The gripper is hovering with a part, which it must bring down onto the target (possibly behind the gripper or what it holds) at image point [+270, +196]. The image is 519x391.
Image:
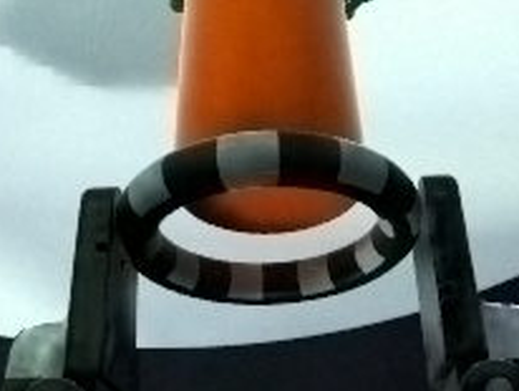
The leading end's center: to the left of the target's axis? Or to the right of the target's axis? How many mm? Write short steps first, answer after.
Leading end at (267,209), target at (270,196)
Gap along the axis ≈ 4.6 mm
Pushed straight on, it lands at (266,189)
Its miss has a component of 3.4 px left
Scale that way ≈ 4.94 px/mm
Offset = 3.4 / 4.94 = 0.7 mm
Final answer: 0.7 mm left
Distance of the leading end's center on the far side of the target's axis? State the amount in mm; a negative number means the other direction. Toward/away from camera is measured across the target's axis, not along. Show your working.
Leading end at (267,209), target at (270,196)
Gap along the axis ≈ 4.6 mm
Pushed straight on, it lands at (266,189)
Its miss has a component of 7.2 px to the near side
Scale that way ≈ 2.48 px/mm
Offset = 7.2 / 2.48 = 2.9 mm
Final answer: -2.9
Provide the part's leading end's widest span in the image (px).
291
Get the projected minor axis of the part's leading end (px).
145
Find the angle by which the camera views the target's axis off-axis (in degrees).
60
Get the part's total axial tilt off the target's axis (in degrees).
1
